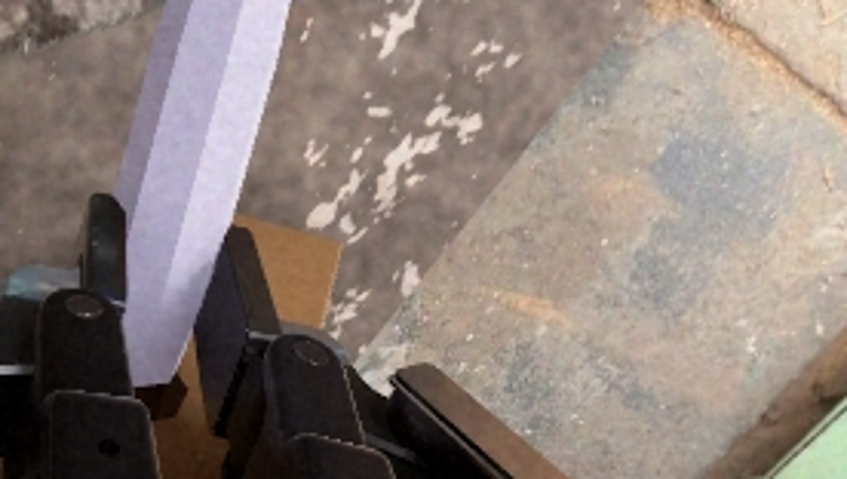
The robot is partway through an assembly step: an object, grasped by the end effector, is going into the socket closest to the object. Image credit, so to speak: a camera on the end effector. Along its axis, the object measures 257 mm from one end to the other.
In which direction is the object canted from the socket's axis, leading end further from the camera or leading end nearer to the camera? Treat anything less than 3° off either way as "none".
none
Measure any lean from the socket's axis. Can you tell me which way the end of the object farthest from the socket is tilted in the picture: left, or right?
Right
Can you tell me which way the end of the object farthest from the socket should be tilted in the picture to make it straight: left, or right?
Left
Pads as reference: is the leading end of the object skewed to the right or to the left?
right
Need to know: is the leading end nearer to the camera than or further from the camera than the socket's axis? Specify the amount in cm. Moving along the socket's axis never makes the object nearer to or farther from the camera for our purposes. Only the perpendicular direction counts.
further, 0.37 cm
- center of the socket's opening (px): (128, 384)
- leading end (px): (133, 355)
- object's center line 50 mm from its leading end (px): (193, 133)
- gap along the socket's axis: 0.45 cm
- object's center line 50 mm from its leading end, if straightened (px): (170, 127)
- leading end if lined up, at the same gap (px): (131, 365)
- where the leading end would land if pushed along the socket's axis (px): (130, 374)
